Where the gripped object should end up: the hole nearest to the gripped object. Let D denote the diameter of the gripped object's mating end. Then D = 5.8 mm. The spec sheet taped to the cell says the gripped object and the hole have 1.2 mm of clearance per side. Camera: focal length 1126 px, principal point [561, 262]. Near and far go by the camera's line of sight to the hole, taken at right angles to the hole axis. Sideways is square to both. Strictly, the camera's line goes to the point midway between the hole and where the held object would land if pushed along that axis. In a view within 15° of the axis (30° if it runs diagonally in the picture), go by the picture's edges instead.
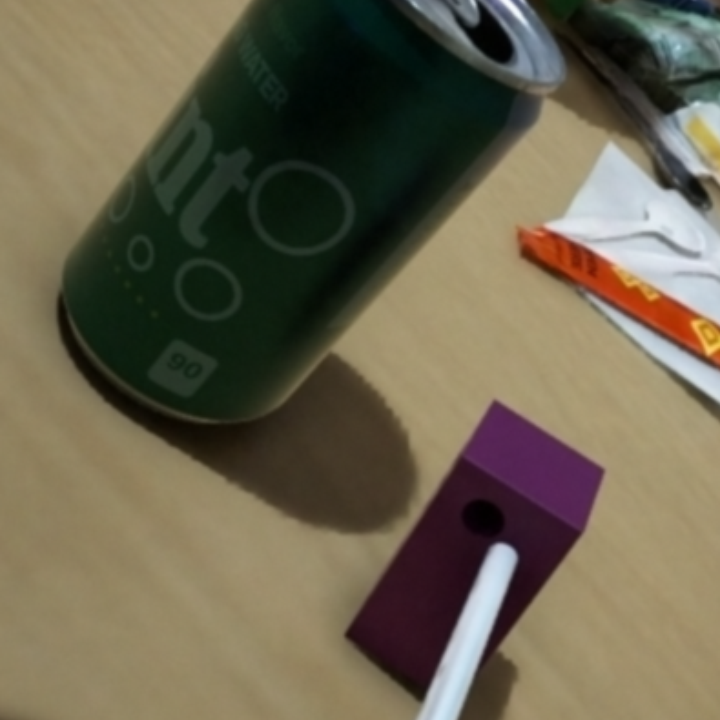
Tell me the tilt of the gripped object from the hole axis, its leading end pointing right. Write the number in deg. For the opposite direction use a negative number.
-1.3

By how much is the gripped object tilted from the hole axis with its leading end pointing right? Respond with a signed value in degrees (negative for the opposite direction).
-1.3

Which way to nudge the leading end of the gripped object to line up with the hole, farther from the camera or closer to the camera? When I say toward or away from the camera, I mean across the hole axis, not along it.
Closer

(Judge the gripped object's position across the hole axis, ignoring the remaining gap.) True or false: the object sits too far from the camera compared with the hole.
True

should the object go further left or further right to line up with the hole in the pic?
further left

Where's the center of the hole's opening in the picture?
[482, 518]

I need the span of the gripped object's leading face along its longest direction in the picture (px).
31 px

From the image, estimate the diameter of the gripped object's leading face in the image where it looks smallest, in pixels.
25 px

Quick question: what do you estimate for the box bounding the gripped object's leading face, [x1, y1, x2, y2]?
[487, 543, 517, 569]

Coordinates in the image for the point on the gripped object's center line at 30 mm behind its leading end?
[459, 665]

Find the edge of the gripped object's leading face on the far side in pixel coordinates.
[496, 568]

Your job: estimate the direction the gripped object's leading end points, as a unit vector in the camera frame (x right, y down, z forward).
[0.19, -0.35, 0.92]

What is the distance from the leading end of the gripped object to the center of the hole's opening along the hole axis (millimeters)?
2 mm

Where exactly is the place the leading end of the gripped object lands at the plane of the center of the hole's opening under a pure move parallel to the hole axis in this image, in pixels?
[504, 551]

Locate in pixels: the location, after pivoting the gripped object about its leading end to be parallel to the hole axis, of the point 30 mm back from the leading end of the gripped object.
[455, 663]
